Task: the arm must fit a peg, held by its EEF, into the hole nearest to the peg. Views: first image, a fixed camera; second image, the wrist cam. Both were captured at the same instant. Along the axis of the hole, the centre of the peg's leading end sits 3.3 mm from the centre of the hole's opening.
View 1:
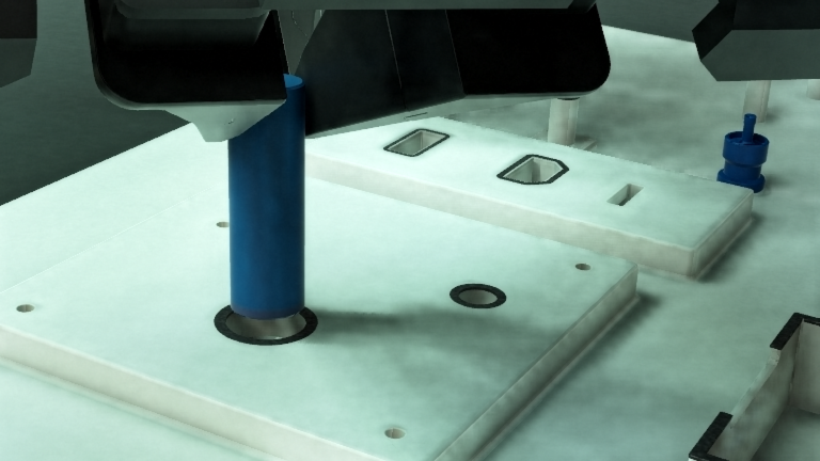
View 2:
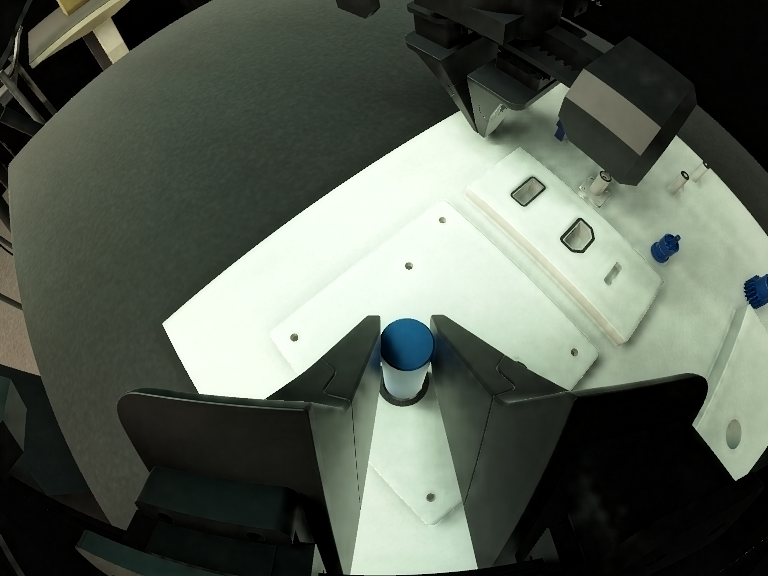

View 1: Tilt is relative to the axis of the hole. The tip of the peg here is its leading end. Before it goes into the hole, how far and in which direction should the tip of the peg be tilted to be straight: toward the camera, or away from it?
5.0° away from the camera

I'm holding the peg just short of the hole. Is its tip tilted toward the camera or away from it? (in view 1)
Toward the camera.

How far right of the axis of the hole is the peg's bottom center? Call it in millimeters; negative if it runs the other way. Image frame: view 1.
0

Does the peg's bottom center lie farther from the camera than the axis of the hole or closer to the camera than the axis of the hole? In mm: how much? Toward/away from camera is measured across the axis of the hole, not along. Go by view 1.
0 mm

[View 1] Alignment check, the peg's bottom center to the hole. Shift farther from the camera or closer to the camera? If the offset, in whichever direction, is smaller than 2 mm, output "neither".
neither

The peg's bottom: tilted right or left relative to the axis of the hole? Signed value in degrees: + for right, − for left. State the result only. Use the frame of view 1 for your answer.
1.3
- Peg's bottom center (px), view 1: (267, 307)
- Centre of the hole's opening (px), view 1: (266, 320)
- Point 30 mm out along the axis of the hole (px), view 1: (268, 190)
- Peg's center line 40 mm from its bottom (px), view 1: (266, 124)
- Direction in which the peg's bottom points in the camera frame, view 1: [-0.02, 0.95, 0.32]
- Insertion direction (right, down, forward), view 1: [-0.05, 0.92, 0.40]
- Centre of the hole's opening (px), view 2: (402, 380)
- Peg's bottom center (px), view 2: (403, 379)
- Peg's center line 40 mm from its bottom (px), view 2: (406, 352)
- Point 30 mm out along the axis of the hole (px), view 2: (404, 370)
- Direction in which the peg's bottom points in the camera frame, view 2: [0.03, 0.45, 0.89]
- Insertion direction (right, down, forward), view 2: [0.03, 0.37, 0.93]
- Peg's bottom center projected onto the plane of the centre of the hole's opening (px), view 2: (403, 380)
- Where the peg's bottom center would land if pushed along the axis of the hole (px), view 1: (267, 321)
